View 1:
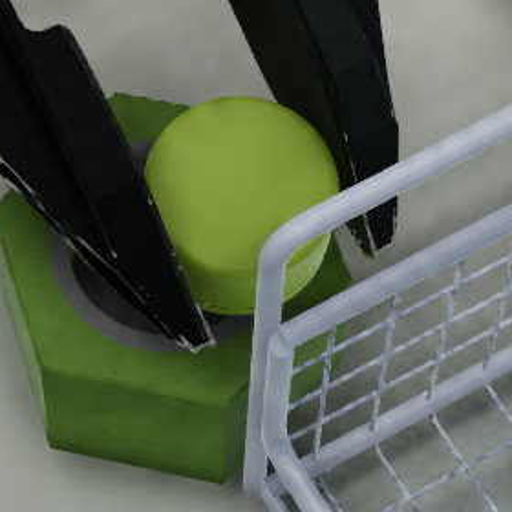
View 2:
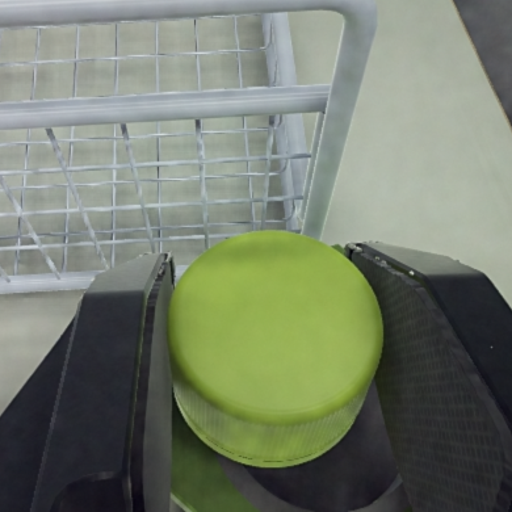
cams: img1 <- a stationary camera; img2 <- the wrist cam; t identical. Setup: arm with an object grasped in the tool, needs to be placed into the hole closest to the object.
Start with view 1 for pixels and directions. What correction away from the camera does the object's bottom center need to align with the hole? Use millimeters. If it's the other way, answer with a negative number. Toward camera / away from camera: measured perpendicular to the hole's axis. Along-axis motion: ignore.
-0.7
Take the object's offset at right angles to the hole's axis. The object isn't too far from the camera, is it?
Yes, it is.
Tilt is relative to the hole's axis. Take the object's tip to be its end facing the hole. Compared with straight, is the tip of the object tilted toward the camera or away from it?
The tip is tilted 7° away from the camera.
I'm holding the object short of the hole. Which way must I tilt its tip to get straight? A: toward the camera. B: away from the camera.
A
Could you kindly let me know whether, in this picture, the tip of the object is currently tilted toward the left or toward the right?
The tip is tilted toward the left.
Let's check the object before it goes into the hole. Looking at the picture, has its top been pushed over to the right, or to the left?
Right
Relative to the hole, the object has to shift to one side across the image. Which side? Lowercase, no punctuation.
left
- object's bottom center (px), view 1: (233, 225)
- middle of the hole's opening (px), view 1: (169, 242)
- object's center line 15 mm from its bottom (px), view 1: (240, 190)
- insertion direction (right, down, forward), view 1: [0.04, 0.45, 0.89]
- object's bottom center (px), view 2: (267, 370)
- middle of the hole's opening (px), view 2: (323, 404)
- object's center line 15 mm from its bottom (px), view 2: (273, 325)
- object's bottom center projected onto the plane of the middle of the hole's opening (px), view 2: (266, 379)
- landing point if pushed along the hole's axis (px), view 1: (232, 240)
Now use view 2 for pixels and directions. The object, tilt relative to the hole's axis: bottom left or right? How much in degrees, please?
left, 1°
